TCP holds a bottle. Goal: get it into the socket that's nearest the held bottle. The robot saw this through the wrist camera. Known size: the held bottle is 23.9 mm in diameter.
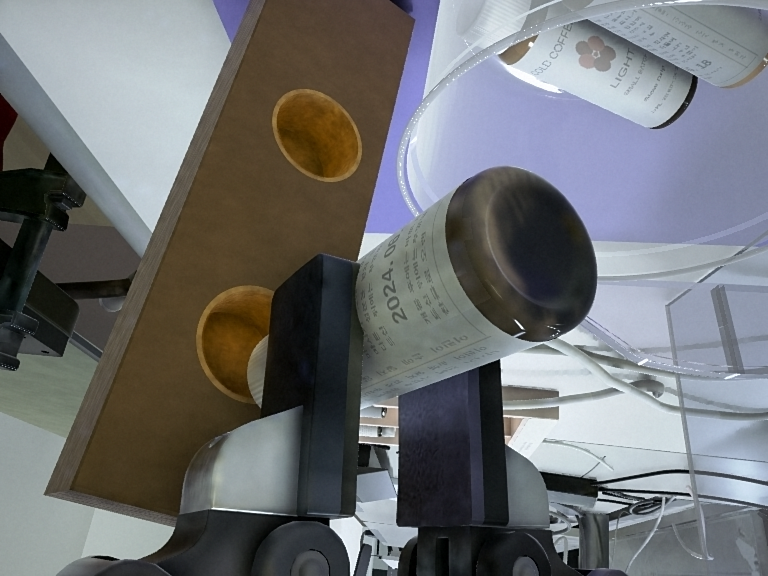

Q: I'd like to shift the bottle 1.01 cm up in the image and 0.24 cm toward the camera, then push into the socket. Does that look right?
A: No. Swing the bottle's back end 3 degrees down in the image, pivoting on its leading end. Then make that move, and guide it straight in.
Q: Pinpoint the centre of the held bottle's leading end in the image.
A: (290, 376)
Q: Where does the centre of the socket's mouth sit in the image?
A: (255, 343)
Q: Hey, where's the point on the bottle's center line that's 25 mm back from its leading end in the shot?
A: (343, 348)
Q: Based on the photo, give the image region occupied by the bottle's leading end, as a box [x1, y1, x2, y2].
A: [245, 331, 332, 424]
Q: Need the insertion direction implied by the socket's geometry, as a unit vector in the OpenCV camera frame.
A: [-0.56, 0.28, 0.78]
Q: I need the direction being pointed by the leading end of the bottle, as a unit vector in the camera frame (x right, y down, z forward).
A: [-0.52, 0.33, 0.79]
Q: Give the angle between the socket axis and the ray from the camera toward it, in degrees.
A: 27
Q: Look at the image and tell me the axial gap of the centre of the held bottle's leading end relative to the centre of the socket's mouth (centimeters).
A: 0.42
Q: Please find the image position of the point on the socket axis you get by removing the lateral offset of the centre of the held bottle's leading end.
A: (263, 339)
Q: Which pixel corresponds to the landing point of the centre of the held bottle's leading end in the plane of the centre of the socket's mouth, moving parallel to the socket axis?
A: (282, 380)
